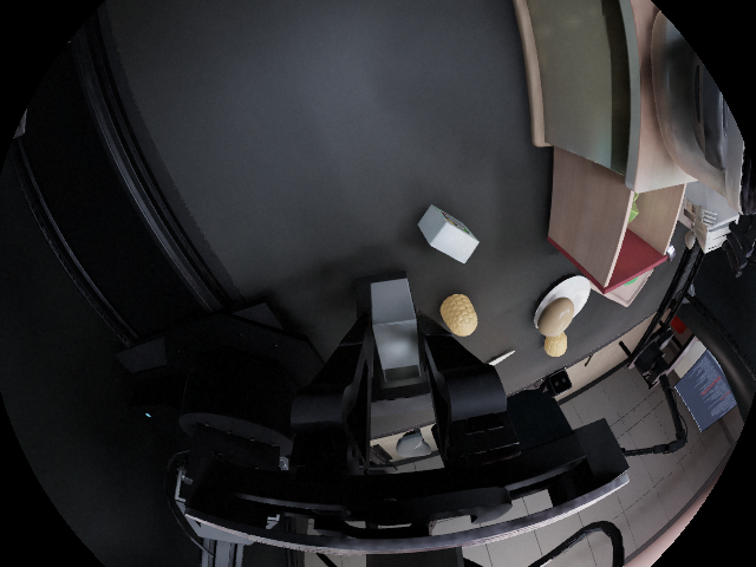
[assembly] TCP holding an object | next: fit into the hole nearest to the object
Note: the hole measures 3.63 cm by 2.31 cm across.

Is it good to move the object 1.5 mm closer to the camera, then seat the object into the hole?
Not yet. That move goes the wrong way. Move the object 1.5 mm farther from the camera. Then slide it straight in.
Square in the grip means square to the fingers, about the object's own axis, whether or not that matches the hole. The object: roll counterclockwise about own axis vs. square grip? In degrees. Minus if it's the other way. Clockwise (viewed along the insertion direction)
1
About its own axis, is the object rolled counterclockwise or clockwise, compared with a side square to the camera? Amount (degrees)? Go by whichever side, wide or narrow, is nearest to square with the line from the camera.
Clockwise, 1 deg
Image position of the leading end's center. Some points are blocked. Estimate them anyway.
[397, 344]
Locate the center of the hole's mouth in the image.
[399, 355]
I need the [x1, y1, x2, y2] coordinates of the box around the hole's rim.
[379, 332, 422, 382]
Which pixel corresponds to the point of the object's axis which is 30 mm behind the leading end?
[392, 308]
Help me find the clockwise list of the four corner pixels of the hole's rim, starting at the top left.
[379, 337], [412, 332], [422, 376], [384, 382]
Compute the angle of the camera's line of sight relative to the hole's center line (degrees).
36 deg
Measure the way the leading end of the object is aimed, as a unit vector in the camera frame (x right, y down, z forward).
[0.14, 0.79, 0.59]
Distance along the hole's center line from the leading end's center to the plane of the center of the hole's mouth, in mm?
13.7 mm
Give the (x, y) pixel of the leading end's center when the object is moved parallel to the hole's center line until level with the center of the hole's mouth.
[399, 357]
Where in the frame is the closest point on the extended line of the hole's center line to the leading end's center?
[397, 342]
